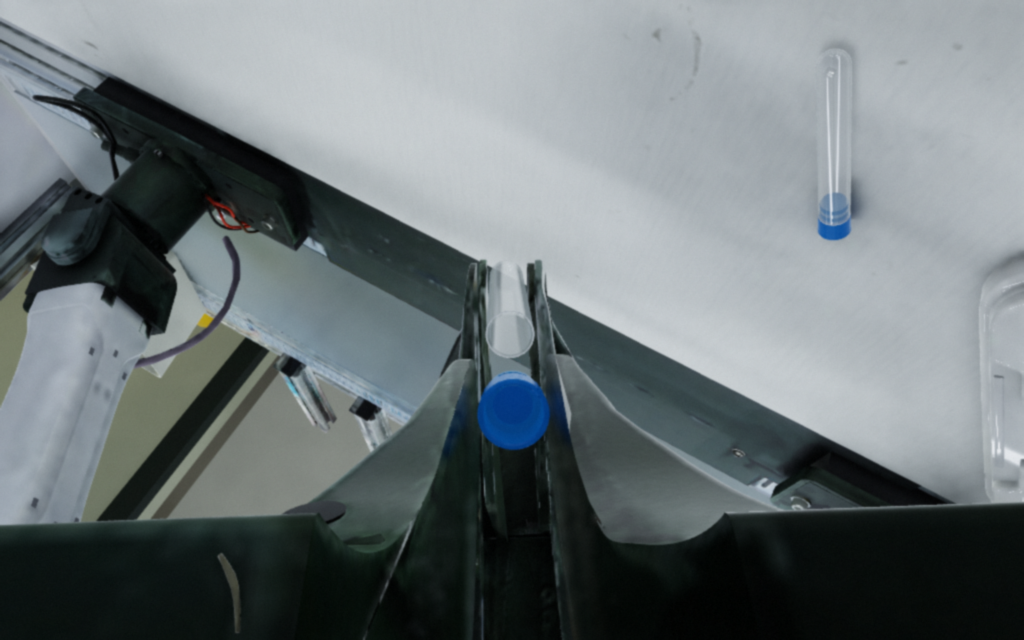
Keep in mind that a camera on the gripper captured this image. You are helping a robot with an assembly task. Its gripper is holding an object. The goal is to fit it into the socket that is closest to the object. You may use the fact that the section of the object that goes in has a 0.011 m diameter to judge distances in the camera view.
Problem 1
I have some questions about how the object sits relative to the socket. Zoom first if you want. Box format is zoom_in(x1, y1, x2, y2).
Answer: zoom_in(400, 260, 630, 490)
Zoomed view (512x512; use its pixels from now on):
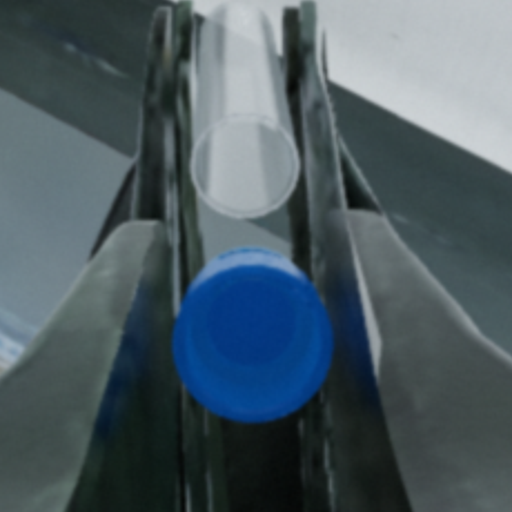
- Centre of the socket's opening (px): [245, 166]
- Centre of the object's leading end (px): [250, 303]
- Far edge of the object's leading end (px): [253, 363]
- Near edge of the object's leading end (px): [246, 243]
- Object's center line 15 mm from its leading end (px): [252, 339]
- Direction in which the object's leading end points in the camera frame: [-0.01, -0.09, 1.00]
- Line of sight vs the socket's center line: 16.1 deg
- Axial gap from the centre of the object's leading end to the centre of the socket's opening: 35 mm
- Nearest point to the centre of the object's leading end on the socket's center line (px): [252, 274]
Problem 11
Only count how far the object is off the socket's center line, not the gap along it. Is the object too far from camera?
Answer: Yes
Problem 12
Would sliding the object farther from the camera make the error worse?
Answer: Yes
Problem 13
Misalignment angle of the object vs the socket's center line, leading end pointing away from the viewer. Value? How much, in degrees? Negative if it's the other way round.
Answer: 9.8
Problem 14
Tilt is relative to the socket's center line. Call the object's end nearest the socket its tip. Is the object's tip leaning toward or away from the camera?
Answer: It's leaning away from the camera.
